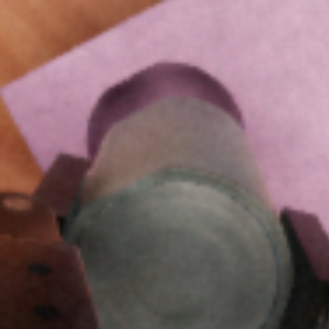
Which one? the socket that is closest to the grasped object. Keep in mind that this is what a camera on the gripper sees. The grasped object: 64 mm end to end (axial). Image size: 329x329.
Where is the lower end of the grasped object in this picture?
[175, 173]
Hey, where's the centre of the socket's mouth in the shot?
[165, 141]
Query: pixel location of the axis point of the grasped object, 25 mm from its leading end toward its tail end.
[175, 206]
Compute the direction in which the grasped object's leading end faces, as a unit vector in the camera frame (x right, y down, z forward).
[0.07, -0.27, 0.96]
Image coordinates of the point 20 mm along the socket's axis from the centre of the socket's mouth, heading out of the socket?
[165, 154]
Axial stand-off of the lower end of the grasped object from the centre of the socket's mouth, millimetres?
Unclear from nearly end-on: roughly 0 to 17 mm. A look from the side would help.
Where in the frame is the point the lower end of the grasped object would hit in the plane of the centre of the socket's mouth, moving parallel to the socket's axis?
[175, 168]
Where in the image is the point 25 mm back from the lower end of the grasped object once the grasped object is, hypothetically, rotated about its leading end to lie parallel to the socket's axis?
[177, 195]
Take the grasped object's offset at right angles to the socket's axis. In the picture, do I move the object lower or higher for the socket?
Move it higher in the picture.
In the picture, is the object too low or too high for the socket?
It's too low in the picture.
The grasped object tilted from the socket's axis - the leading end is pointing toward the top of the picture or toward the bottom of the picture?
up
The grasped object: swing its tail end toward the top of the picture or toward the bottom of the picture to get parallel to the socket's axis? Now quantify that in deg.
up, 6°
